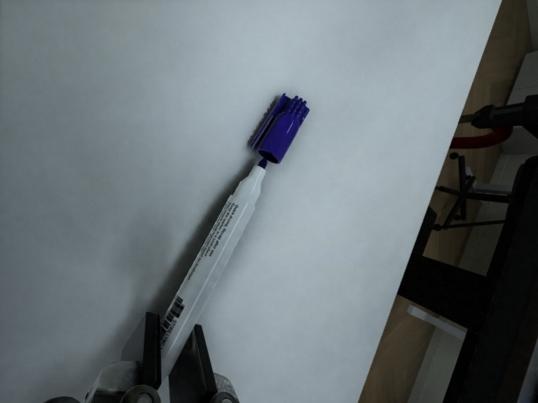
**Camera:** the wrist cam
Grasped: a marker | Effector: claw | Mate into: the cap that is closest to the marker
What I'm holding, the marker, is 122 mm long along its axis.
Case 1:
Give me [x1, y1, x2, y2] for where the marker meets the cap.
[220, 130, 320, 230]
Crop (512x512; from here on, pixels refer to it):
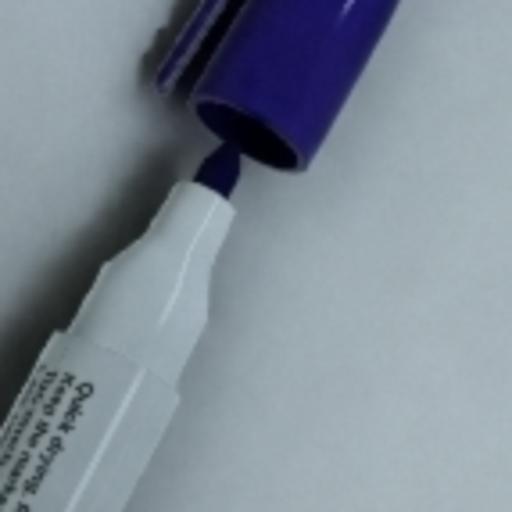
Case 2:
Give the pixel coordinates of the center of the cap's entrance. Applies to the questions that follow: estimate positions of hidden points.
[247, 136]
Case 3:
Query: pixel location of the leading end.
[235, 142]
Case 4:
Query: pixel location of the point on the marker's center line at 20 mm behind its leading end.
[153, 297]
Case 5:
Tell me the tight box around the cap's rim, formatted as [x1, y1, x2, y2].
[196, 101, 298, 169]
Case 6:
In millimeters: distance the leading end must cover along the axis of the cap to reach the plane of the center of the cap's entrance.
2 mm
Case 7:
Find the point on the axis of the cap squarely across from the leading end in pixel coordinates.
[238, 150]
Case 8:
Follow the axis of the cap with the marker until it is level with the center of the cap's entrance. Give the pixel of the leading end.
[244, 127]
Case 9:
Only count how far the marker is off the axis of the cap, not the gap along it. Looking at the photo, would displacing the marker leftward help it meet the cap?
No
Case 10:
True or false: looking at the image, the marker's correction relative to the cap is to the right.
True
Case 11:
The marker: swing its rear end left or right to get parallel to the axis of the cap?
left
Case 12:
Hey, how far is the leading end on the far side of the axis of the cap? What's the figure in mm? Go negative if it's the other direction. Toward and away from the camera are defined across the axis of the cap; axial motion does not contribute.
-2
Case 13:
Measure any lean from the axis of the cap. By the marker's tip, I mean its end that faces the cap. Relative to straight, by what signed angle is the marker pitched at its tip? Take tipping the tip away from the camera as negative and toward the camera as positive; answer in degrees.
-5°
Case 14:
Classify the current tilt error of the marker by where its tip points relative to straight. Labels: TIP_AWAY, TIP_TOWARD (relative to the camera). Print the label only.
TIP_AWAY
